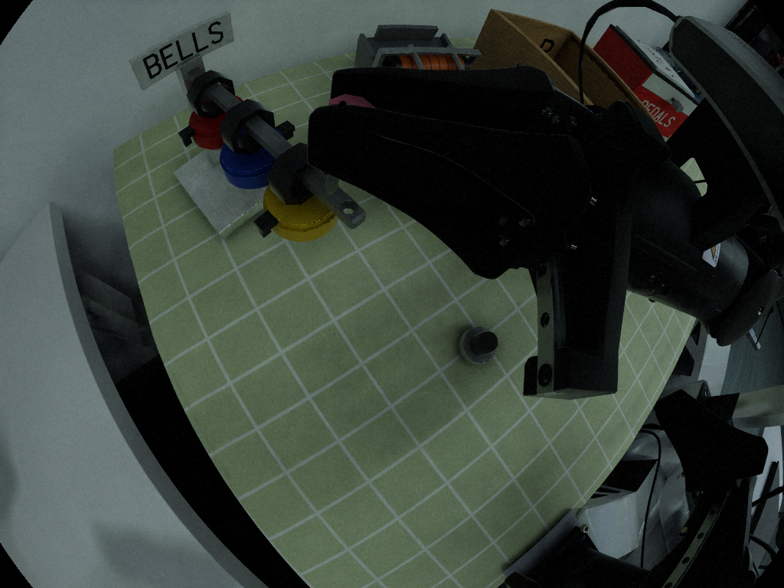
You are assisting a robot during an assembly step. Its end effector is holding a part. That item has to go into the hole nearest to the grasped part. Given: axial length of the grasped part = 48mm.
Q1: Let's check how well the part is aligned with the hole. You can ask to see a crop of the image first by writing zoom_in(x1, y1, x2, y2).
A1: zoom_in(290, 150, 390, 250)
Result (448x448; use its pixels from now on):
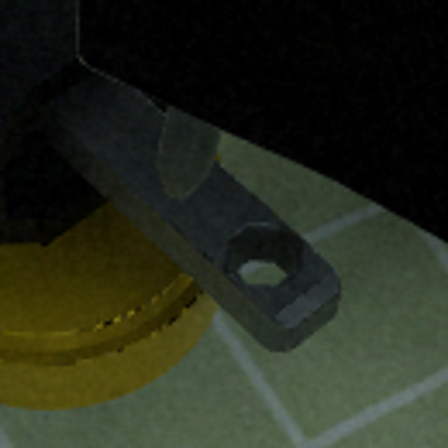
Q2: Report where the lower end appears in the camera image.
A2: (176, 191)
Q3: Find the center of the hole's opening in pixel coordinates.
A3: (263, 254)
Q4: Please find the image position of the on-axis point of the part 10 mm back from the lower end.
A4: (192, 130)
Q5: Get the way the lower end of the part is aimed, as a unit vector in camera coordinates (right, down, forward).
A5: [-0.30, 0.28, 0.91]
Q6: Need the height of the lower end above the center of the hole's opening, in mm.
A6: 9.1 mm
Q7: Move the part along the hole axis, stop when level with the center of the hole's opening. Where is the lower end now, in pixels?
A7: (175, 243)
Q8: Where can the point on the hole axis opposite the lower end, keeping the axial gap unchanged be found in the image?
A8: (269, 204)
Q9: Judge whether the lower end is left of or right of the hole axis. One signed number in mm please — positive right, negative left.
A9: -8.9
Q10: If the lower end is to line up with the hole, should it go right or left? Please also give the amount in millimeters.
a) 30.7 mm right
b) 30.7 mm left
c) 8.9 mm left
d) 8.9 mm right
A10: d
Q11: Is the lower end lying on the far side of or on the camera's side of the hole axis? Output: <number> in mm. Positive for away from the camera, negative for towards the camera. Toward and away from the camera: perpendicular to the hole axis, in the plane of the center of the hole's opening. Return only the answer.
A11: 0.9
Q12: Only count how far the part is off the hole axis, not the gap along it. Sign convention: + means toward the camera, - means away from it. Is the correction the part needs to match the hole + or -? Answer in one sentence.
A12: The correction is +.
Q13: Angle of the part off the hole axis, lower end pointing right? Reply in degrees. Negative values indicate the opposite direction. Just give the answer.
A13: -7
